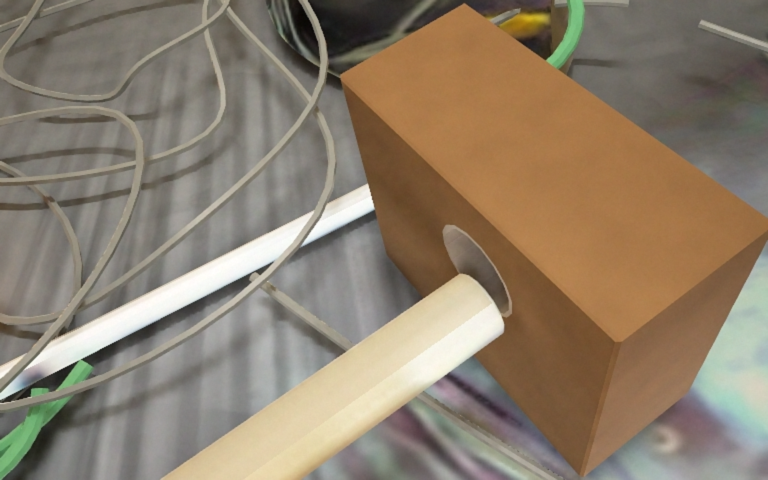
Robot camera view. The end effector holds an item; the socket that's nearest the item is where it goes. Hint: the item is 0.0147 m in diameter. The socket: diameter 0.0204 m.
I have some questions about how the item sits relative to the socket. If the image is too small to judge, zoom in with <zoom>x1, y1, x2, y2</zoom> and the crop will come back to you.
<zoom>260, 130, 610, 480</zoom>
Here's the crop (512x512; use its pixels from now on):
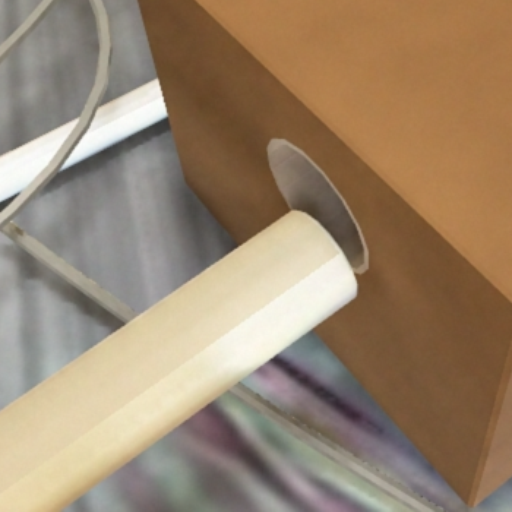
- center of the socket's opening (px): (316, 206)
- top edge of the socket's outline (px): (273, 146)
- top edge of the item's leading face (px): (294, 208)
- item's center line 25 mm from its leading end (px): (179, 355)
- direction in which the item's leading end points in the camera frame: [0.82, -0.53, 0.23]
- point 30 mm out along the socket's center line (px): (139, 328)
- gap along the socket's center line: 2 mm
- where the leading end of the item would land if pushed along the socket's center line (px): (338, 243)
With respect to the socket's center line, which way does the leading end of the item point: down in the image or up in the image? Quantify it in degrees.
0.1° up
